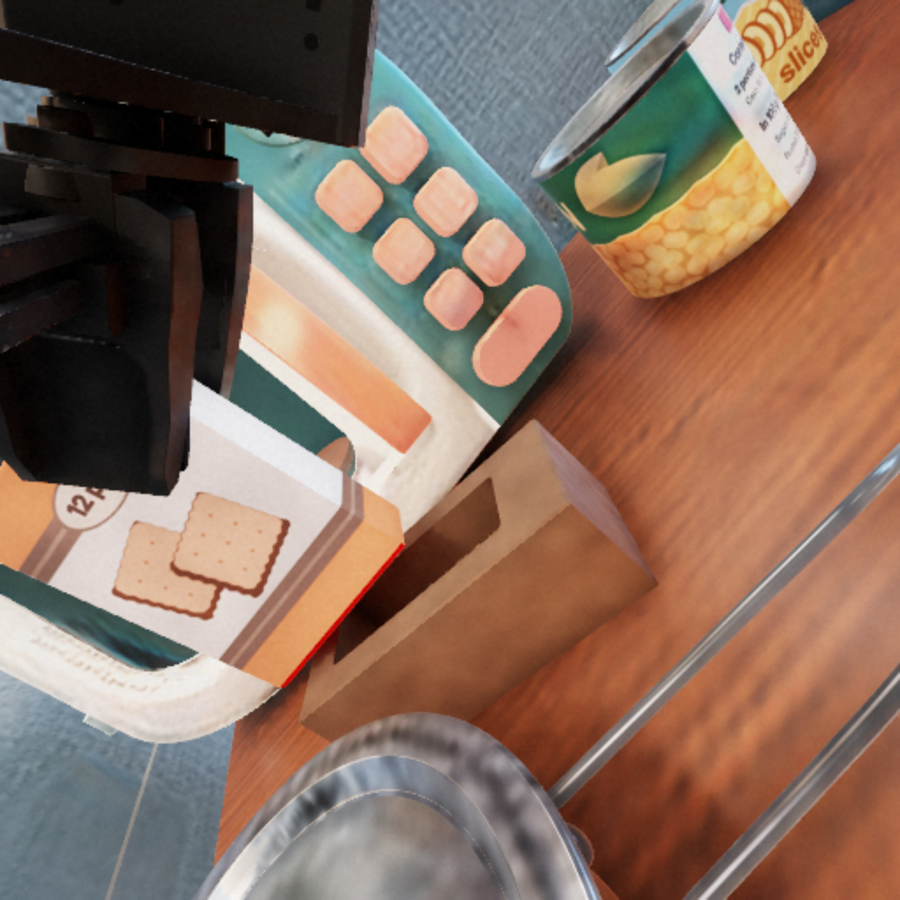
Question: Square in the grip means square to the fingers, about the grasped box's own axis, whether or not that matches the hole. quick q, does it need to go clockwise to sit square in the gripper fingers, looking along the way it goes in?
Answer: yes
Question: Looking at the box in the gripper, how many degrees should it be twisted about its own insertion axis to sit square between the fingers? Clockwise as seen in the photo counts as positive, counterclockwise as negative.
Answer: 6°
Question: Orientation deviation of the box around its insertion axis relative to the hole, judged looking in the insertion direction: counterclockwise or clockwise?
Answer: counterclockwise
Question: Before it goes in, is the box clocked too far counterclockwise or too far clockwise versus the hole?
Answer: counterclockwise
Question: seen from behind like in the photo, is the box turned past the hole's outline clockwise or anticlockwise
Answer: anticlockwise
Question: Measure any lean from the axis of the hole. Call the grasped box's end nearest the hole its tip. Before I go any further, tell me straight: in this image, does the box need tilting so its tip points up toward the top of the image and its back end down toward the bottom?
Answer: No
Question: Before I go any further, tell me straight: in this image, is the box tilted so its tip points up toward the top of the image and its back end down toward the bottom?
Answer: Yes
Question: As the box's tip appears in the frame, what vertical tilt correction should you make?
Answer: Tip tilted down
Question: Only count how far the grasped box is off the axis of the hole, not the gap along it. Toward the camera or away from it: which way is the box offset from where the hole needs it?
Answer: Away
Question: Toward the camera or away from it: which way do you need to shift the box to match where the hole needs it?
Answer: Toward
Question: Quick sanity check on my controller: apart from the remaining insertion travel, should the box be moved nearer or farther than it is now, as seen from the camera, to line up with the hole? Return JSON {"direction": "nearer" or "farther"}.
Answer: {"direction": "nearer"}
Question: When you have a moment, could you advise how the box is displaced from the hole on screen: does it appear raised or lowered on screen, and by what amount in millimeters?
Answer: Lowered, 14.3 mm
